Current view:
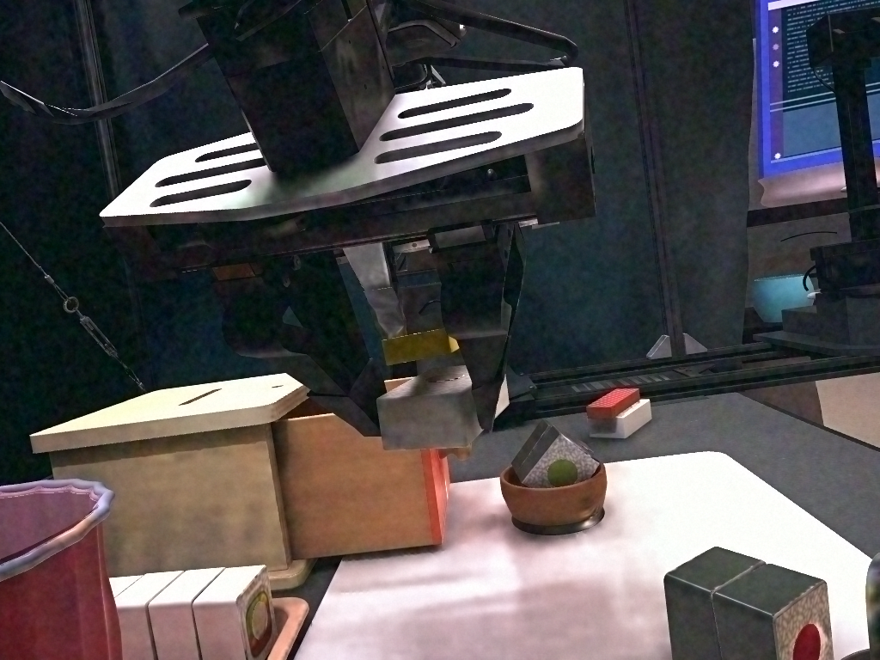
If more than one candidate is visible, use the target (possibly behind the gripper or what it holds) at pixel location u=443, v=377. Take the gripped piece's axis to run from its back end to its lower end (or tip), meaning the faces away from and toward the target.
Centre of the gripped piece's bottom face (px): (431, 354)
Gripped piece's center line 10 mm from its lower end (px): (427, 331)
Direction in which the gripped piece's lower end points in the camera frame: [0.19, 0.98, 0.00]
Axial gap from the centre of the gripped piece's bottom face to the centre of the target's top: 10.3 mm
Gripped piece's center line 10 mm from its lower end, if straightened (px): (428, 331)
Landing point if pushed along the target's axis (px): (434, 378)

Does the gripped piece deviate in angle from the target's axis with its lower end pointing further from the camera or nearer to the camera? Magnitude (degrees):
5 degrees nearer

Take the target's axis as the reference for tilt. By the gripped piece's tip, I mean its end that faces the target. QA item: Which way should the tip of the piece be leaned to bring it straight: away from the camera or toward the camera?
The tip should be leaned 5° away from the camera.

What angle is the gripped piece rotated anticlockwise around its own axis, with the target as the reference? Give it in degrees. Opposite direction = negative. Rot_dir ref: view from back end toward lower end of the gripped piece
13

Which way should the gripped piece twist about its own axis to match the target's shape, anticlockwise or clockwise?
Clockwise

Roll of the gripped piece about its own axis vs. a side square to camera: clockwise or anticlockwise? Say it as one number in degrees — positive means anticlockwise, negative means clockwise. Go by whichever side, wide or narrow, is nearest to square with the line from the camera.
-8

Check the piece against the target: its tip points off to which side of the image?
Right

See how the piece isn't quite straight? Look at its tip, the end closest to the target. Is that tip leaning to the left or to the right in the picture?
Right

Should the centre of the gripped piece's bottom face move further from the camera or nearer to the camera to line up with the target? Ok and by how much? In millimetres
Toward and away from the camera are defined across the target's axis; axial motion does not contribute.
Can't tell exactly from this view: probably between 6.0 mm nearer and 6.0 mm further. A closer look or another angle would help.
